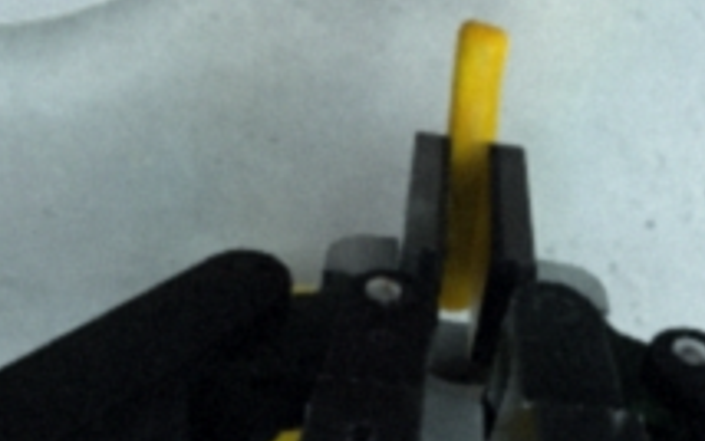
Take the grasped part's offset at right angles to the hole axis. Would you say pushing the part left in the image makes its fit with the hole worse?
Yes

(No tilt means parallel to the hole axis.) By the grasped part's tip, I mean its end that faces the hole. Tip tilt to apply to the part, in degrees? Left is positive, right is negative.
+3°

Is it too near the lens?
No

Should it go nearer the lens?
Yes

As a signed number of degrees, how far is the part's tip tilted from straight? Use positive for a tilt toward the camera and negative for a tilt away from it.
+9°

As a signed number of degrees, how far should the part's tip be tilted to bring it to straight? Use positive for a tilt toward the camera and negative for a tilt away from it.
-9°

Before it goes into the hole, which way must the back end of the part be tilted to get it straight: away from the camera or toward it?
The back end must be tilted 9° toward the camera.
